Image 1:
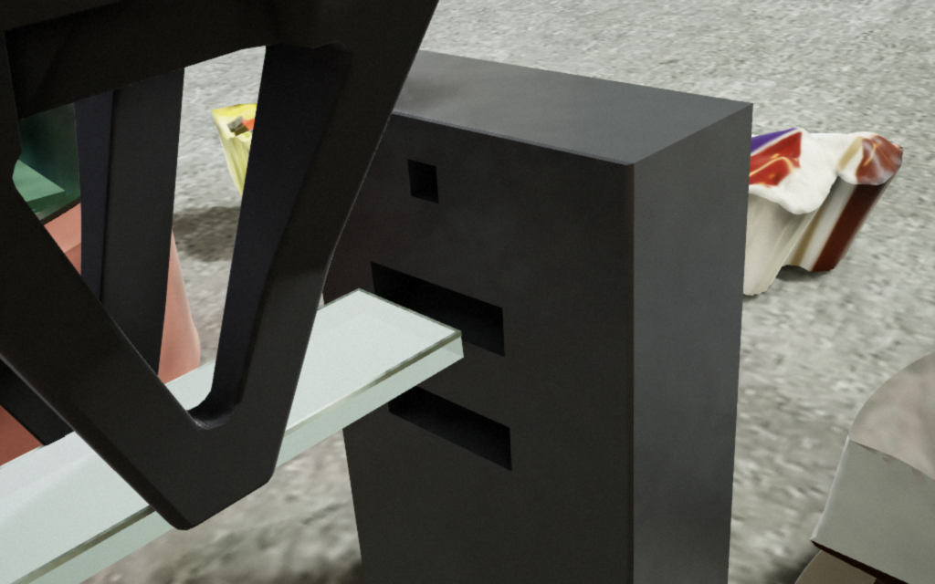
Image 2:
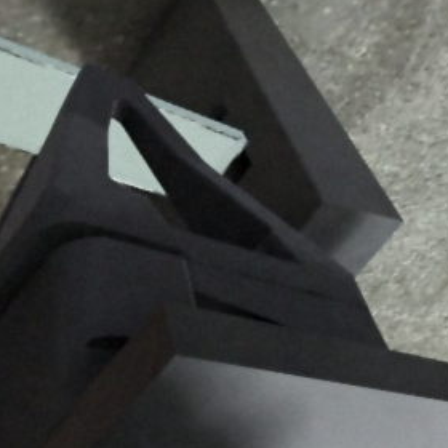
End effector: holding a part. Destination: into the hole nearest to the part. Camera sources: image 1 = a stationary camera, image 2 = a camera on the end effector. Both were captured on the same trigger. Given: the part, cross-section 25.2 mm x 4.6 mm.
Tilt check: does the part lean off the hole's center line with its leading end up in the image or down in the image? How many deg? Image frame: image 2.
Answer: down, 4°
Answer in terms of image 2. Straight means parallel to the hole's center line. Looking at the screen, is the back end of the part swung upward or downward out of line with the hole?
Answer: upward
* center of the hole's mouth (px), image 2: (219, 189)
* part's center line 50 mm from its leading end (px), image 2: (69, 116)
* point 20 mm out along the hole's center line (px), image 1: (339, 358)
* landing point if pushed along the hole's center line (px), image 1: (416, 317)
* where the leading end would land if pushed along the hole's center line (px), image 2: (224, 169)
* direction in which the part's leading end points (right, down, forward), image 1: [0.72, -0.39, 0.58]
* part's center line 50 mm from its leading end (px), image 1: (130, 471)
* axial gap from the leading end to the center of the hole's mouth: 1.6 mm
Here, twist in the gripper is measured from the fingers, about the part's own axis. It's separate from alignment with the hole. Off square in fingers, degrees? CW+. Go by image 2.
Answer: -2°
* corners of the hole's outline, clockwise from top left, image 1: (370, 261), (502, 308), (505, 357), (376, 306)
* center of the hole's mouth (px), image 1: (435, 307)
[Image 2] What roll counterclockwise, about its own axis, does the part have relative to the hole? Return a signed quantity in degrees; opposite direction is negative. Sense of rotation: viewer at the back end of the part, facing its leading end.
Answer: 1
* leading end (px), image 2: (220, 168)
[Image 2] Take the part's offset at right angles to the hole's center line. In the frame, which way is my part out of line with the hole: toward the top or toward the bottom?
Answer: top
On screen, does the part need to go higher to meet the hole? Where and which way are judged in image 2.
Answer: No
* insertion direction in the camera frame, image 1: [0.68, -0.37, 0.63]
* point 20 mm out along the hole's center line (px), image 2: (161, 176)
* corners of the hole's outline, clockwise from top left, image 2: (241, 142), (251, 164), (196, 236), (188, 213)
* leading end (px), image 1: (409, 321)
